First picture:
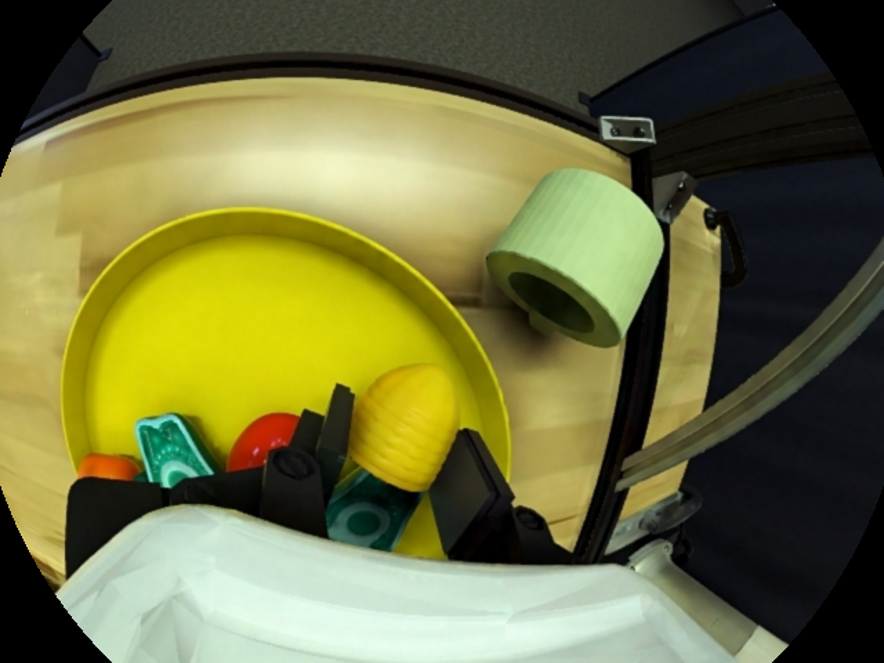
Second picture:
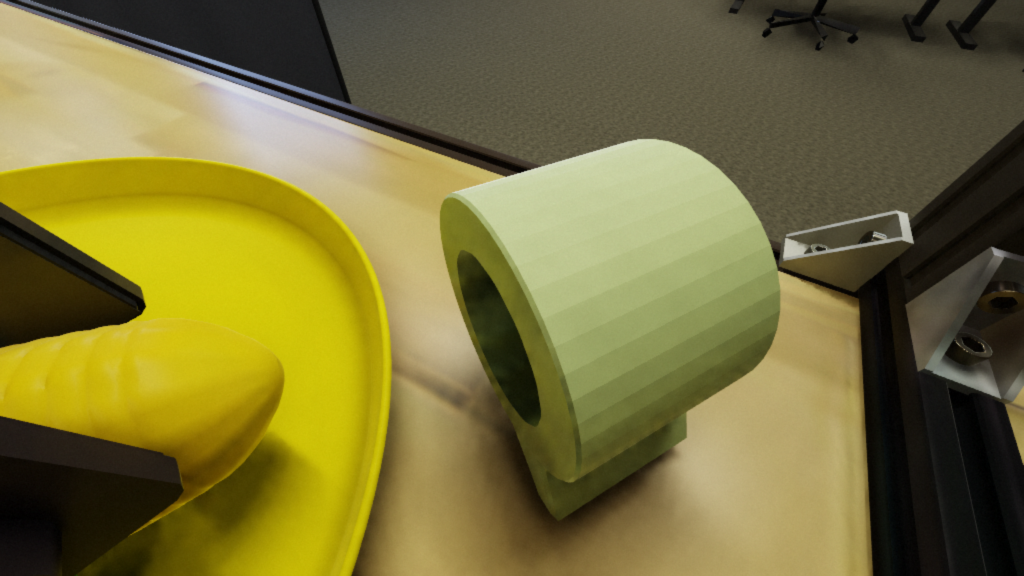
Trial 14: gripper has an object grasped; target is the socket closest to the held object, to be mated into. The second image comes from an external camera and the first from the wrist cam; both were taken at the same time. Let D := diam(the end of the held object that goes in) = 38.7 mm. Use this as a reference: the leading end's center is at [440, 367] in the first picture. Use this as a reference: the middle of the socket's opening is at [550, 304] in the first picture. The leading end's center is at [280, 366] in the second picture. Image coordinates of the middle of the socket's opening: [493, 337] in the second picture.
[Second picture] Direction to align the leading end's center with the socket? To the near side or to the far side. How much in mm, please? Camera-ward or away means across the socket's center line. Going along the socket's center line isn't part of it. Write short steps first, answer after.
The second picture: leading end at [280, 366], socket at [493, 337]
The first picture: leading end at [440, 367], socket at [550, 304]
Let g be the gap along the axis, d the offset away from the second picture's camera, and s the offset downward in the second picture
s ≈ -11.8 mm
In the second picture it looks 46.3 mm out along the axis: 0.98 g + 0.21 d + 0.02 s = 46.3
In the first picture it looks -21.1 mm across the axis (right is positive): -0.91 d + 0.42 s = -21.1
Solving: g = 43.7 mm, d = 17.7 mm
Answer: Near side, 17.7 mm
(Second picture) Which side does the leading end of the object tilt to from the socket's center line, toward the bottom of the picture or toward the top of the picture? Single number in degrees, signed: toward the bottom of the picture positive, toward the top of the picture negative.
1
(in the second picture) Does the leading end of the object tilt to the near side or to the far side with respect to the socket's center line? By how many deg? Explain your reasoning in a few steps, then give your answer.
If it were straight, the object would be seen about 107° from end-on
It's seen about 102° from end-on
Its tail end leans 107 - 102 = 5° to the near side, so its leading end points to the far side
Answer: Far side, 5°
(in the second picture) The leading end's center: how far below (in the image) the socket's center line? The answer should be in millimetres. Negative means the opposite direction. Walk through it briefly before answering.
Leading end at [280, 366], socket at [493, 337]
Gap along the axis ≈ 43.8 mm
Pushed straight in, it lands at [461, 296]
Its miss has a component of 49.7 px toward the top of the picture
Scale that way ≈ 4.21 px/mm
Offset = 49.7 / 4.21 = 11.8 mm
Answer: -11.8
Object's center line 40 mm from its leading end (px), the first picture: [384, 455]
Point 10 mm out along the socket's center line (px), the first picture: [537, 325]
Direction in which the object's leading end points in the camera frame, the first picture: [0.53, -0.84, 0.12]
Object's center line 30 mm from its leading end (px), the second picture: [108, 430]
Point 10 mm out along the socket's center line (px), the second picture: [449, 357]
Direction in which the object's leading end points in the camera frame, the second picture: [0.87, -0.33, 0.37]
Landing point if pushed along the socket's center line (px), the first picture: [505, 272]
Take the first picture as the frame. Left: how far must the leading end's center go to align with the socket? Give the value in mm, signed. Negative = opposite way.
-21.3
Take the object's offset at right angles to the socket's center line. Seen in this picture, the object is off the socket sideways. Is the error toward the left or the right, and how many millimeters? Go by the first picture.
Toward the left, 21.3 mm
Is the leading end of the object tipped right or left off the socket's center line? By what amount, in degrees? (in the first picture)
Left, 3°
